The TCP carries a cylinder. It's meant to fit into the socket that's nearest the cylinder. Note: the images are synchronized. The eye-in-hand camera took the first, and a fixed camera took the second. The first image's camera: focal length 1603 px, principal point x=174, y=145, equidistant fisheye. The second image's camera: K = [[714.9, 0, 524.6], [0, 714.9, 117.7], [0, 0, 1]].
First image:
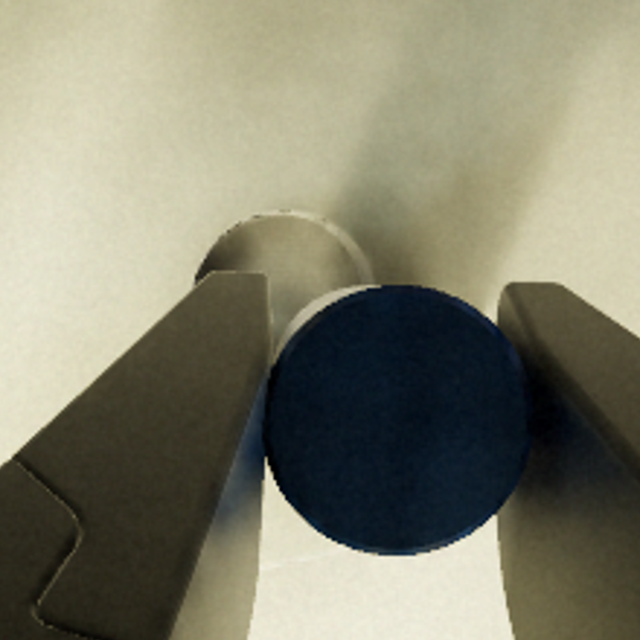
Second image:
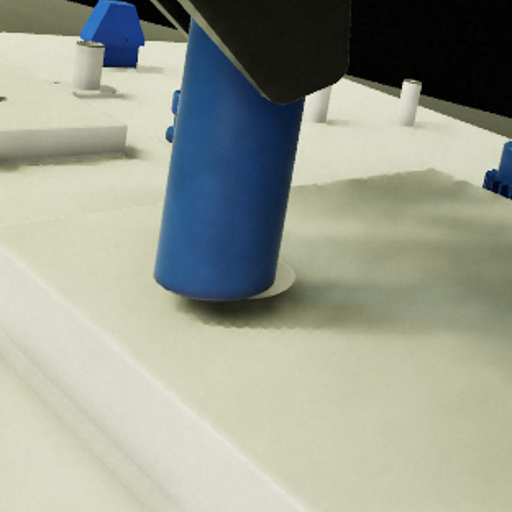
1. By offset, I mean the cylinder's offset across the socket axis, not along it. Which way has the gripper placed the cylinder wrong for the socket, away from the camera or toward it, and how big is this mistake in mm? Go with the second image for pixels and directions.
Toward the camera, 8.8 mm.
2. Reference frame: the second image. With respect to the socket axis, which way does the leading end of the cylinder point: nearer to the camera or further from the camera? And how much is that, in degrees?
3.5° nearer
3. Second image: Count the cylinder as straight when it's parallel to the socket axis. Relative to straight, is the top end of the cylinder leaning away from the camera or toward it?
It leans 3.5 degrees away from the camera.
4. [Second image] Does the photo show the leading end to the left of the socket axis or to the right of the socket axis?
Left
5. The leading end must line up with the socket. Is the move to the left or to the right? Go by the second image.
Right
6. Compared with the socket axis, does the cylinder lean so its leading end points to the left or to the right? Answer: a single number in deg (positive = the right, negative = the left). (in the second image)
-0.5
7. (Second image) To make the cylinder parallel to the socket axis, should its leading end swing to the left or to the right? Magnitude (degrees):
0.5° right
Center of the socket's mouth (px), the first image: x=284, y=304
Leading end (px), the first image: x=362, y=376
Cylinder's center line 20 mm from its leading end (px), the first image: x=374, y=390
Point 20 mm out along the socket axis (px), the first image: x=296, y=315
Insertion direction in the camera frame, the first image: [0.02, 0.06, 1.00]
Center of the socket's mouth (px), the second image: x=238, y=273
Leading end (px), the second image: x=215, y=279
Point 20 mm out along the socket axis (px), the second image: x=256, y=151
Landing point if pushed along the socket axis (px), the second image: x=212, y=298
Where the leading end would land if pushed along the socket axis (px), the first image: x=359, y=373
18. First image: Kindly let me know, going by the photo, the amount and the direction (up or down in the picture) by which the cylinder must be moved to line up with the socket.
Up, 6.3 mm
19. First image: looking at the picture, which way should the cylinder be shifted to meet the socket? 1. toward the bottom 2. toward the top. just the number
2
